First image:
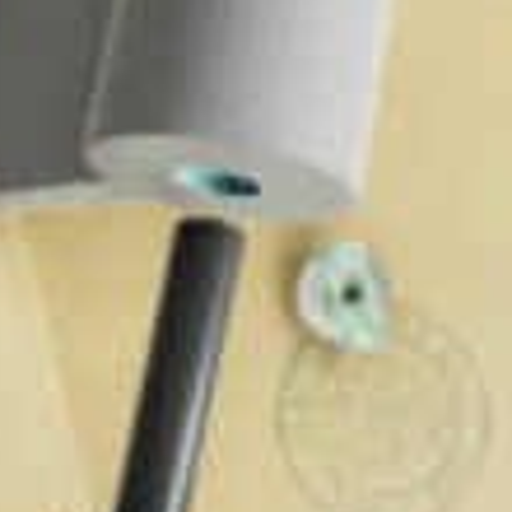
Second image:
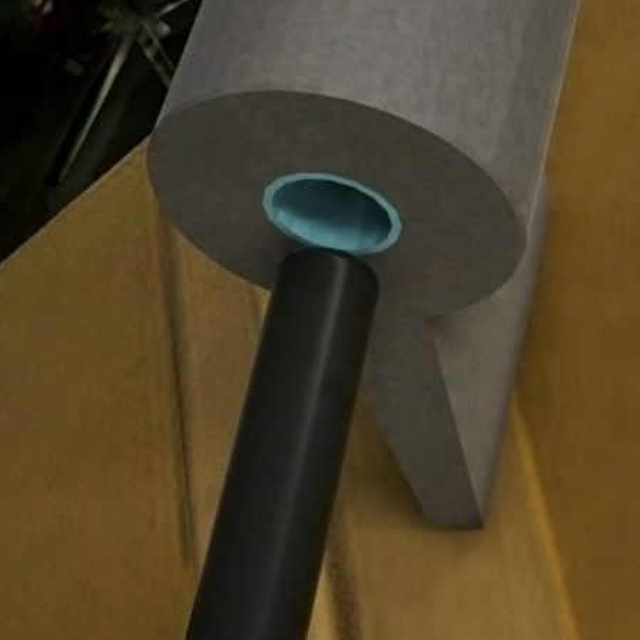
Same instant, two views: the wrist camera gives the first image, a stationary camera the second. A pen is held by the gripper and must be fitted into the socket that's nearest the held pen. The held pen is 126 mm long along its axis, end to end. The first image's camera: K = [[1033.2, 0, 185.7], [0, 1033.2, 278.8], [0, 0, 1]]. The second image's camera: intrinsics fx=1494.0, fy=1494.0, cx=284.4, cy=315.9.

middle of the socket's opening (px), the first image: (219, 183)
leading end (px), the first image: (212, 221)
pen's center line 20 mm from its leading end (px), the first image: (184, 358)
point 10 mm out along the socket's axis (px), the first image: (207, 250)
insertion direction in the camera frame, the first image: [0.18, -0.97, 0.17]
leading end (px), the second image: (331, 265)
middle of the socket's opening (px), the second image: (331, 215)
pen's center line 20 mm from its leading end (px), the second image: (289, 447)
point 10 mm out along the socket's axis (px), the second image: (306, 297)
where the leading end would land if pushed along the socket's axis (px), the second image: (343, 222)
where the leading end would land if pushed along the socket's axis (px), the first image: (219, 186)
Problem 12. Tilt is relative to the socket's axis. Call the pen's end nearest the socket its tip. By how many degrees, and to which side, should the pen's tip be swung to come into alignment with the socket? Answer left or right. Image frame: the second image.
3 degrees, right
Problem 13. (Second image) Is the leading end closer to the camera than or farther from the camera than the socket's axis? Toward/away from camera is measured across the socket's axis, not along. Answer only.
farther
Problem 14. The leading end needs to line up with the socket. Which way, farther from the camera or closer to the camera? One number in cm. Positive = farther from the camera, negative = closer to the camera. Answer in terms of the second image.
-0.07
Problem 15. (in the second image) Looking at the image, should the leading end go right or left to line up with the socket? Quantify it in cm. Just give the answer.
0.14 cm left
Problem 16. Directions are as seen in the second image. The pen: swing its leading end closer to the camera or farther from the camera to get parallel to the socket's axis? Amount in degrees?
3° farther
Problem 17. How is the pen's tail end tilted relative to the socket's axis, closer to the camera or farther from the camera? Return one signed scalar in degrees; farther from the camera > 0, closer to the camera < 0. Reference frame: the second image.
3
